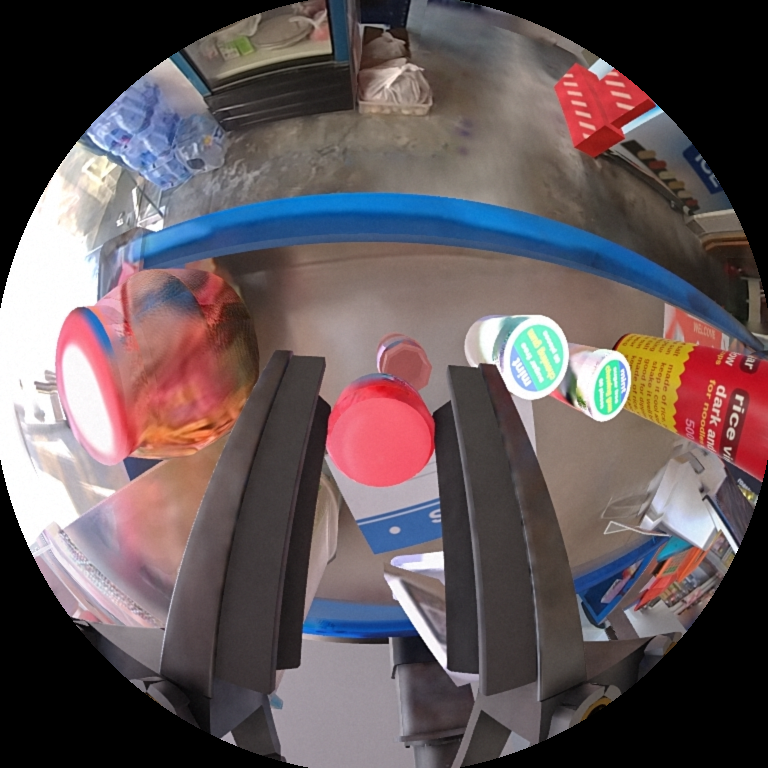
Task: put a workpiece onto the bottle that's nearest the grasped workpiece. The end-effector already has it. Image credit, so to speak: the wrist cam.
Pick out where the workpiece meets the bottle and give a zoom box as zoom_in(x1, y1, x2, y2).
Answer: zoom_in(280, 320, 470, 510)
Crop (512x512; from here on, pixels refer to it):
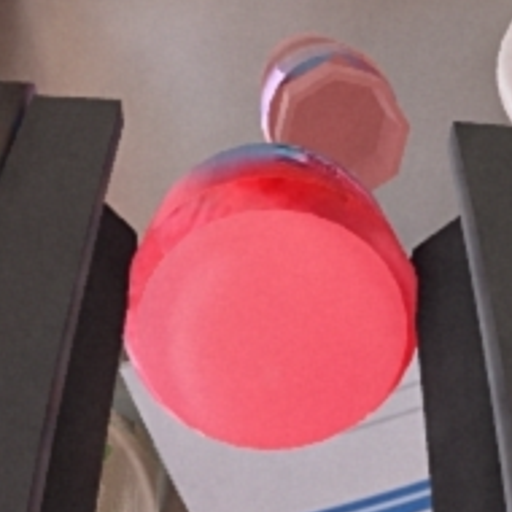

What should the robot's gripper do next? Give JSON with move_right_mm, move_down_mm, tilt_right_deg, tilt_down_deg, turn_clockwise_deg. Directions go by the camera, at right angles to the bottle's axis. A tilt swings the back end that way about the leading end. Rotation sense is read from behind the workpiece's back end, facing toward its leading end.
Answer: {"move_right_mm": 13.8, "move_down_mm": -6.3, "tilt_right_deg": 0, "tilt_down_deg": 0, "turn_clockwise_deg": 0}
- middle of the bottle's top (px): [344, 137]
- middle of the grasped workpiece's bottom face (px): [269, 264]
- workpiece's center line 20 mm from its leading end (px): [271, 342]
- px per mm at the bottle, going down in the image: 5.6
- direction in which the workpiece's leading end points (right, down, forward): [-0.02, -0.24, 0.97]

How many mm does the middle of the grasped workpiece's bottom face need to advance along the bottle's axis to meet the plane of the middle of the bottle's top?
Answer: Unclear when looking along the axis: roughly 36 to 50 mm. A look from the side would settle it.
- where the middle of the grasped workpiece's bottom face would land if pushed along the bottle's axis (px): [265, 173]
